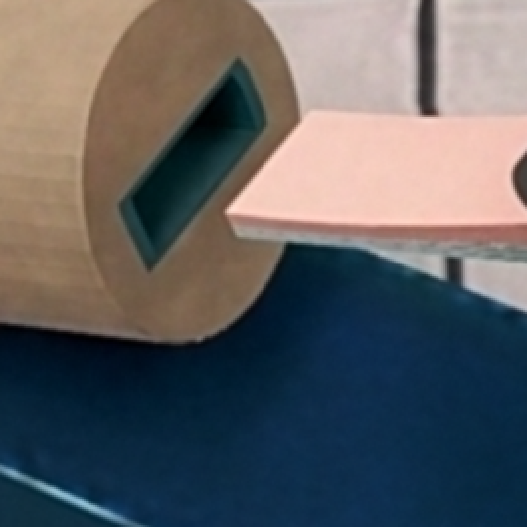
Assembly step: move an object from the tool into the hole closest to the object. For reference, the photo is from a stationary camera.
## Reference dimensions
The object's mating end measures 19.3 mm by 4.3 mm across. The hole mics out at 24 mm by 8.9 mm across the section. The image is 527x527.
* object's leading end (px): [273, 173]
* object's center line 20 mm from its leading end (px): [412, 176]
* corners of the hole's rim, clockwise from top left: [233, 70], [258, 127], [156, 255], [129, 198]
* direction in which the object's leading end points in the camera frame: [-0.74, 0.00, 0.68]
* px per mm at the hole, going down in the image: 8.4
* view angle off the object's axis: 51 deg
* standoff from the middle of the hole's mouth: 18 mm
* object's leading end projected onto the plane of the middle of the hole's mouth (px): [149, 161]
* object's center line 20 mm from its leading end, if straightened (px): [416, 185]

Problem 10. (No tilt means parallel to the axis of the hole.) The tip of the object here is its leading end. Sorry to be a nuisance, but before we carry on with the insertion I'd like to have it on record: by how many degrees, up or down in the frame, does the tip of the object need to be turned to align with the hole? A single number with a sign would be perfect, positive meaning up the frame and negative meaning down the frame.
+3°

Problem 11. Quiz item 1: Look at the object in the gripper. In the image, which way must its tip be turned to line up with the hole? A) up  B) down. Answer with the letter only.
A

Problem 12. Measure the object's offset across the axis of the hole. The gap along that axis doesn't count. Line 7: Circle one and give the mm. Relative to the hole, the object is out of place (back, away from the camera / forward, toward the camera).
Forward, toward the camera, 9 mm

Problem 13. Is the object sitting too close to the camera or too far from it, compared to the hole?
Too close

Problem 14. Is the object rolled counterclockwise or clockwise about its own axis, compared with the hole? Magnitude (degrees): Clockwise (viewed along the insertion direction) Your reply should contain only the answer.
1 deg clockwise

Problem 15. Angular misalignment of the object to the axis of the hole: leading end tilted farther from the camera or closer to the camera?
farther

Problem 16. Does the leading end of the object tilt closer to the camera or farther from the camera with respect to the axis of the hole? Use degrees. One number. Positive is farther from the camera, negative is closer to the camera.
3
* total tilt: 4 deg
